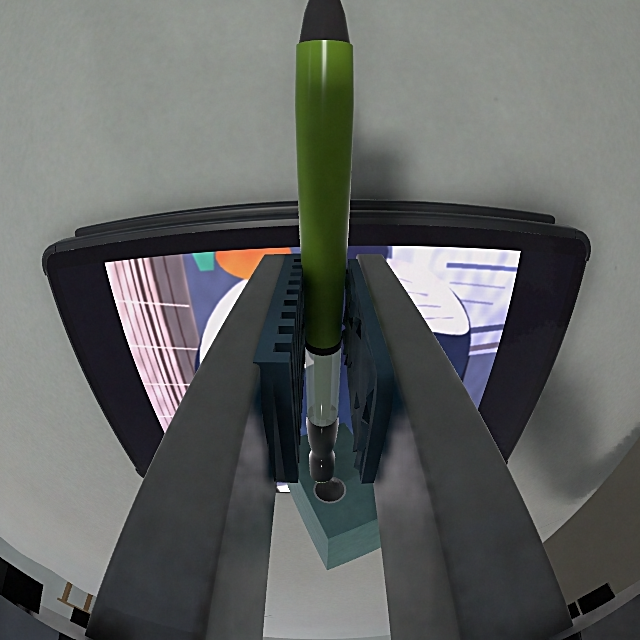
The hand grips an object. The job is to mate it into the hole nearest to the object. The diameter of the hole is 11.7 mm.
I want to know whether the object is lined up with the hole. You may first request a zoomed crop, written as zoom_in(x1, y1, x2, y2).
zoom_in(260, 400, 400, 540)
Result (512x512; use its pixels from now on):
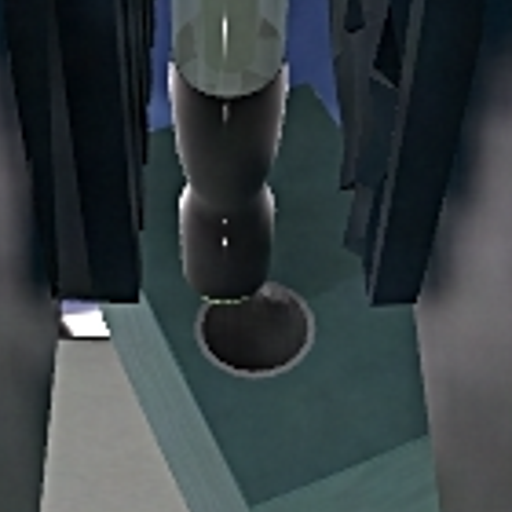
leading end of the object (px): (226, 269)
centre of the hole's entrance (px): (255, 327)
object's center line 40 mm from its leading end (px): (228, 54)
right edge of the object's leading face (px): (270, 270)
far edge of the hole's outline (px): (255, 284)
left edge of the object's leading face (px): (182, 268)
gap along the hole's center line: 8 mm
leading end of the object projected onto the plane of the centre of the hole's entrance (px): (226, 307)
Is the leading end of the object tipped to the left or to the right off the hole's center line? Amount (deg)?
0°
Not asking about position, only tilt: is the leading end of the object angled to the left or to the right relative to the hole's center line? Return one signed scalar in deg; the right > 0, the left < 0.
0
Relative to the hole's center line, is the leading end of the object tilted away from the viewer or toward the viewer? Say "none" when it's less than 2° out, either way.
away
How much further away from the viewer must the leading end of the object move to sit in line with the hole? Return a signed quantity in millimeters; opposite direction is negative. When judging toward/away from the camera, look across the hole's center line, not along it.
-3
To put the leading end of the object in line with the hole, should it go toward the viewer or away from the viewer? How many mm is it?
toward, 3 mm
